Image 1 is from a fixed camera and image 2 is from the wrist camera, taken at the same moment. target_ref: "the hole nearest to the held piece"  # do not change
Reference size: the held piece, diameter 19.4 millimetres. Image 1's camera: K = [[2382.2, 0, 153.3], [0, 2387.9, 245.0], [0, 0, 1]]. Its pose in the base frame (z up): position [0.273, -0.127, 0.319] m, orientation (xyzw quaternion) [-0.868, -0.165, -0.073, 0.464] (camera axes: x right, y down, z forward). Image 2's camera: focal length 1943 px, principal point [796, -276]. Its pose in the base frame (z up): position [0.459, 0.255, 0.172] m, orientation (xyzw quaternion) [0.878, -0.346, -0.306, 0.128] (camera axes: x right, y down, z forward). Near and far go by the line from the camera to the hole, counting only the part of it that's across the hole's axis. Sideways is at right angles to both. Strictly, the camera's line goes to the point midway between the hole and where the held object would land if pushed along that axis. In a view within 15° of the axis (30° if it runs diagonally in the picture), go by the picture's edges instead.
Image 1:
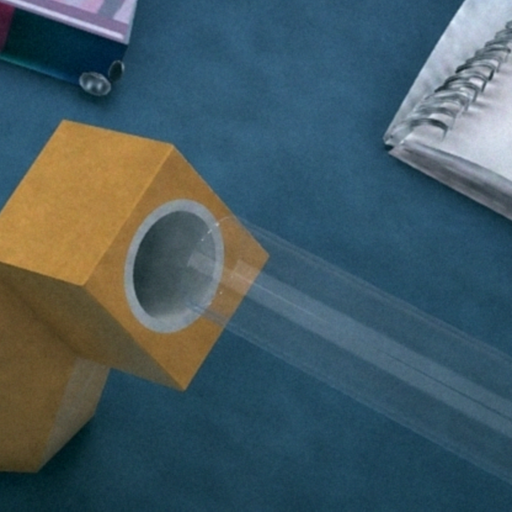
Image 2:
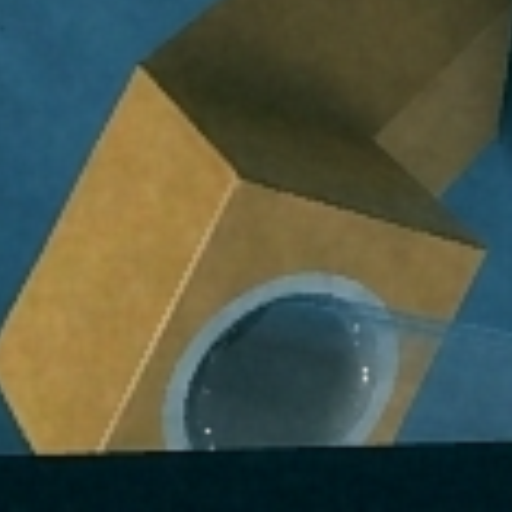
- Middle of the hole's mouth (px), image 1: [175, 266]
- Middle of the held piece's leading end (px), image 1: [212, 261]
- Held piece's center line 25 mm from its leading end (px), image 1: [321, 319]
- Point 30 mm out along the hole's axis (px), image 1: [289, 298]
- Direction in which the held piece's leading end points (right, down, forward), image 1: [-0.78, -0.41, 0.47]
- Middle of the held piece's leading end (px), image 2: [283, 390]
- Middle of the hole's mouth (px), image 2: [284, 388]
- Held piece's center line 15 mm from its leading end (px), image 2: [371, 414]
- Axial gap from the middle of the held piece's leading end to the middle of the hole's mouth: 5.8 mm
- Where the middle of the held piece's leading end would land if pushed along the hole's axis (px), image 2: [262, 363]
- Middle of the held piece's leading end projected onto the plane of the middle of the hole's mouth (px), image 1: [191, 255]

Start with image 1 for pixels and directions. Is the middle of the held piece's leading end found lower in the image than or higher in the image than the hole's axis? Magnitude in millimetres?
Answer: 2.7 mm higher

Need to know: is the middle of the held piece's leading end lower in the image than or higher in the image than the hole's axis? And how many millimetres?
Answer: 2.7 mm higher

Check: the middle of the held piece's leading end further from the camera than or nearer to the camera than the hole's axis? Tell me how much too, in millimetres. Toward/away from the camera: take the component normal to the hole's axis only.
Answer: 3.3 mm further

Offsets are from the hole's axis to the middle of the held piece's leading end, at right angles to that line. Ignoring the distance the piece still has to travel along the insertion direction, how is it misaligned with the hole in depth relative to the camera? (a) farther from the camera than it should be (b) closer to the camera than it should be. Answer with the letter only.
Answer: a

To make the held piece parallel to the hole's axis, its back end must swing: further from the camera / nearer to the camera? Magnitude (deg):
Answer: 17° nearer

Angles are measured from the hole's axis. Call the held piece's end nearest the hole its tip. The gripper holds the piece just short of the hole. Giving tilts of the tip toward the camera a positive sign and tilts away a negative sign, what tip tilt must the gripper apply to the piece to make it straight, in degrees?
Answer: -17°

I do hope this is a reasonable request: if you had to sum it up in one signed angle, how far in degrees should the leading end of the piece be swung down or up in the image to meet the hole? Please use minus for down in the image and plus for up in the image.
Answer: -11°

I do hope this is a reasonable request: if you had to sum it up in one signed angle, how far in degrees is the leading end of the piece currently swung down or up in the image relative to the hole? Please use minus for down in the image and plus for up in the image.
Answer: +11°
